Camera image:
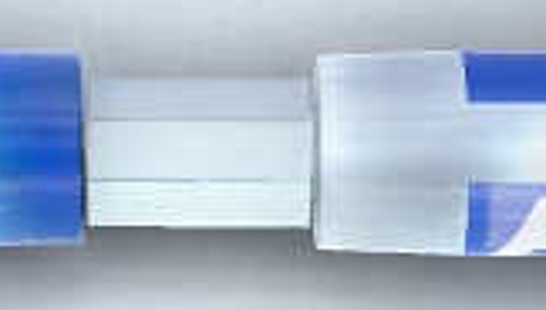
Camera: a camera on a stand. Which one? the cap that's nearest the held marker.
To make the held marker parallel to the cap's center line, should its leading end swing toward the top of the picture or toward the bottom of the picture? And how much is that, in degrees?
0 deg
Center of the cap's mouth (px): (81, 147)
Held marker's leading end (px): (89, 152)
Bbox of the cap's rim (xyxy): [79, 62, 82, 233]
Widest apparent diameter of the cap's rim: 172 px
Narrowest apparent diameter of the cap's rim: 3 px
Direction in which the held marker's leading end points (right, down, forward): [-1.00, 0.00, 0.04]
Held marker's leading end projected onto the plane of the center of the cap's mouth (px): (81, 152)
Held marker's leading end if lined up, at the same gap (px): (89, 147)
